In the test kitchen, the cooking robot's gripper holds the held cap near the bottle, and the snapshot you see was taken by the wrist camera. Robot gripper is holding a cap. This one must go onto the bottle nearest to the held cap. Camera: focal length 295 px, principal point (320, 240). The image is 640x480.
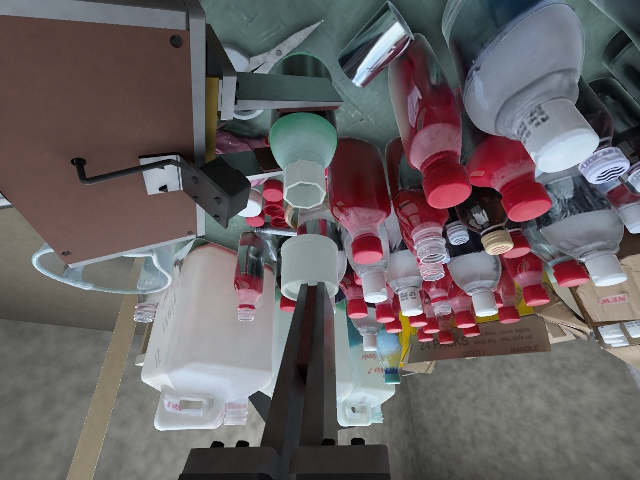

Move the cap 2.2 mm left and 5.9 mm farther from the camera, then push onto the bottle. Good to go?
Not yet. That move goes the wrong way. Tilt the cap's tail end 3° farther from the camera, pivoting on its leading end. Move the cap 2.2 mm left and 5.9 mm closer to the camera. Then push it straight on.
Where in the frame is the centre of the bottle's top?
(304, 195)
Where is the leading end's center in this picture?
(309, 248)
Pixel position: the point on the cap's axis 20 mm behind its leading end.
(309, 280)
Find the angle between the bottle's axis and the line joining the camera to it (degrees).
51°
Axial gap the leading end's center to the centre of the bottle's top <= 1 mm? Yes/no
No
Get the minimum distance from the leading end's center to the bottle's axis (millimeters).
6.3 mm
